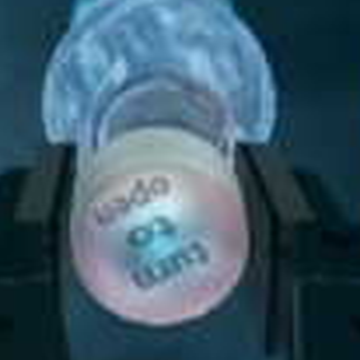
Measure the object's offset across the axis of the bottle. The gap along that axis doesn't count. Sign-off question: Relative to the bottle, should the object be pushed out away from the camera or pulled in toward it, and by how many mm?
Out away from the camera, 2 mm
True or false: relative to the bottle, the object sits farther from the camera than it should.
False
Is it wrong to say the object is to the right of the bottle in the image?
Yes
